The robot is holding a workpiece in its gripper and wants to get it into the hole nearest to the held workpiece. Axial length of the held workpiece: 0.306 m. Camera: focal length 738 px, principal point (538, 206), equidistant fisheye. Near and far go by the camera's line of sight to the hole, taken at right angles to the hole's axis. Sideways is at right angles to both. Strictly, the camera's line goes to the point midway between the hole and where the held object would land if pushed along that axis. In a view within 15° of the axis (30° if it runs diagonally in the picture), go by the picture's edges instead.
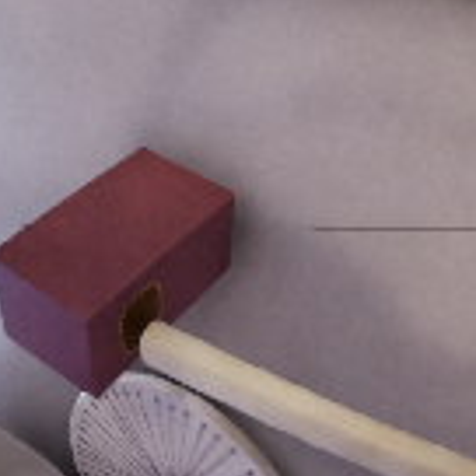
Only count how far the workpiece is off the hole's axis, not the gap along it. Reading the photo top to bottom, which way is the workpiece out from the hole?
Toward the bottom
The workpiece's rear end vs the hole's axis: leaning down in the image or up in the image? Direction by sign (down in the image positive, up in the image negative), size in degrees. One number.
-5
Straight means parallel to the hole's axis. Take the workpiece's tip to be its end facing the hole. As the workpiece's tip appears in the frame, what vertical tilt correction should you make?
Tip tilted up
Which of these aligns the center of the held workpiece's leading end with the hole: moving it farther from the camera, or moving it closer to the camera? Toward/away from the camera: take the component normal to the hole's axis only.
Farther
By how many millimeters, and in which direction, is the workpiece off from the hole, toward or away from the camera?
4.3 mm toward the camera
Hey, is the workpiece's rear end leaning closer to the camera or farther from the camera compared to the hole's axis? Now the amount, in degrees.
1° farther
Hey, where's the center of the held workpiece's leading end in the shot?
(148, 340)
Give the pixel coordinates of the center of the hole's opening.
(141, 318)
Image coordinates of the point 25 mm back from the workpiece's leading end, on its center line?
(237, 381)
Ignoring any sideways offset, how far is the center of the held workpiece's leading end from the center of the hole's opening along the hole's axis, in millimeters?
6.6 mm
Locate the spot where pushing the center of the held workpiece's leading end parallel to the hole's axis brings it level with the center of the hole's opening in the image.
(127, 327)
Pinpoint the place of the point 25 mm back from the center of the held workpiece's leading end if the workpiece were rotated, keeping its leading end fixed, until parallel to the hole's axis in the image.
(232, 389)
